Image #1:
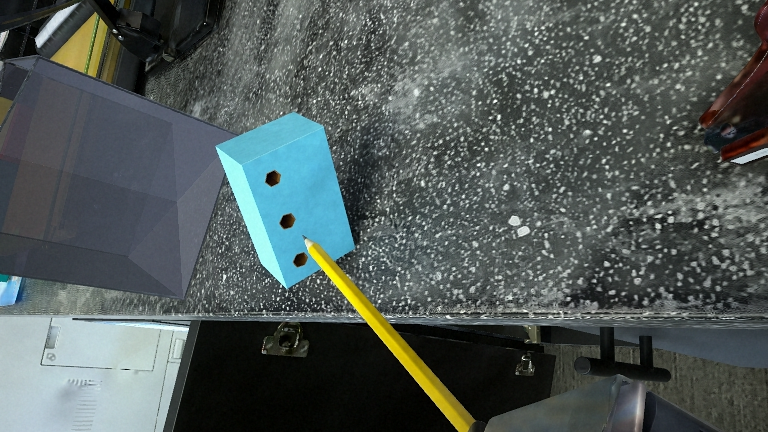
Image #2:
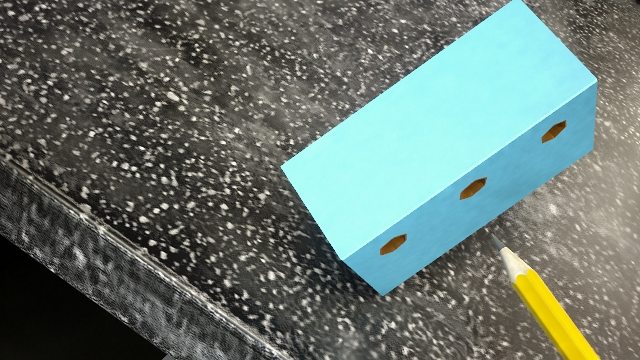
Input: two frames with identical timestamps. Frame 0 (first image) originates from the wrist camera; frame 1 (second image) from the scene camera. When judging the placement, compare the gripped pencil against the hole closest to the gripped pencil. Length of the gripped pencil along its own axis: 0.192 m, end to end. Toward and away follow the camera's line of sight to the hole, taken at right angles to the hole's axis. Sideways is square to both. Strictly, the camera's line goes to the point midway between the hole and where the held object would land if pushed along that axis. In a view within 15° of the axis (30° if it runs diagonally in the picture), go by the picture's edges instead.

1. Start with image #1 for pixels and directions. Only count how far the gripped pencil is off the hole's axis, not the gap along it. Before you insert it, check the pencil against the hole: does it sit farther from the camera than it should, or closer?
Farther

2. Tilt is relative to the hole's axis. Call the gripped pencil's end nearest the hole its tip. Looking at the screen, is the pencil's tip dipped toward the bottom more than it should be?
No

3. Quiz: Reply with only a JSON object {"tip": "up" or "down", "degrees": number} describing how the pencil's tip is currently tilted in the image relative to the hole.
{"tip": "up", "degrees": 6}

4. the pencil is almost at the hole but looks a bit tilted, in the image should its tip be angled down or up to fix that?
its tip should be angled down.
